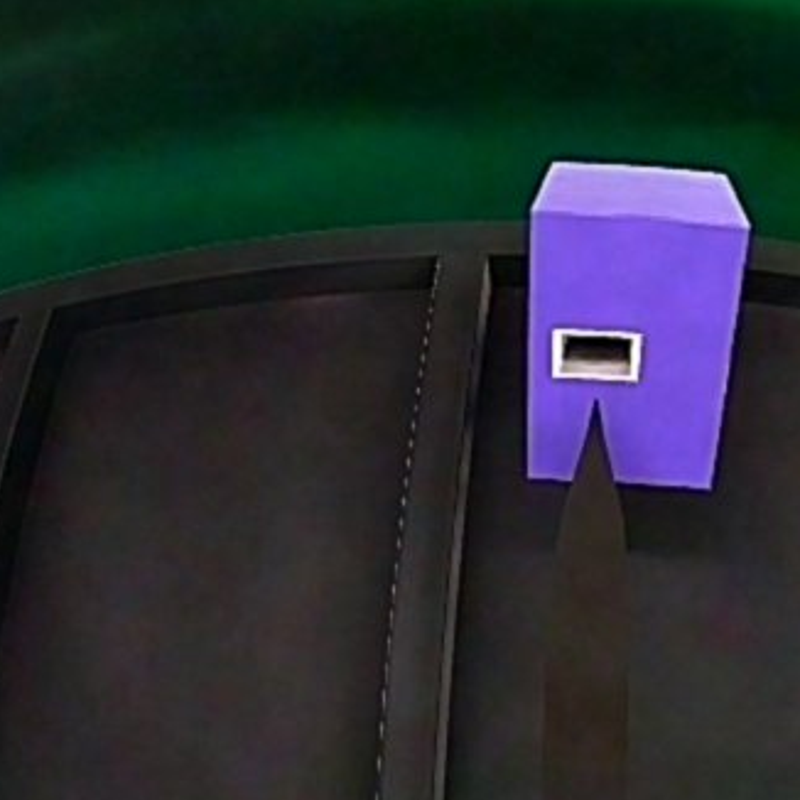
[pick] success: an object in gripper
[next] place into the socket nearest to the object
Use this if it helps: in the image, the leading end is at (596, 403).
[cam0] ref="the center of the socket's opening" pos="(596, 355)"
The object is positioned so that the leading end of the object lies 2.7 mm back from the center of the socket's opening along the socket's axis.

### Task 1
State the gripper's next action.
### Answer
Tilt the object's rear end 5.3 degrees nearer to the camera, pivoting on its leading end. Shift the object 7.5 mm nearer to the camera. Then slide it straight in.

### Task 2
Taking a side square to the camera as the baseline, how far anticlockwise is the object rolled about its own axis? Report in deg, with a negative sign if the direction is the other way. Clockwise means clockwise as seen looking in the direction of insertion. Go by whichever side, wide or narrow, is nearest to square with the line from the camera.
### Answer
-0.8
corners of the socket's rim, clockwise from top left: (561, 334), (632, 338), (629, 376), (560, 372)
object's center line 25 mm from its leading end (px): (591, 490)
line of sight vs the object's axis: 30.1 degrees
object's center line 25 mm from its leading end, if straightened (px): (590, 476)
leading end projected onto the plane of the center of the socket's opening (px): (596, 396)
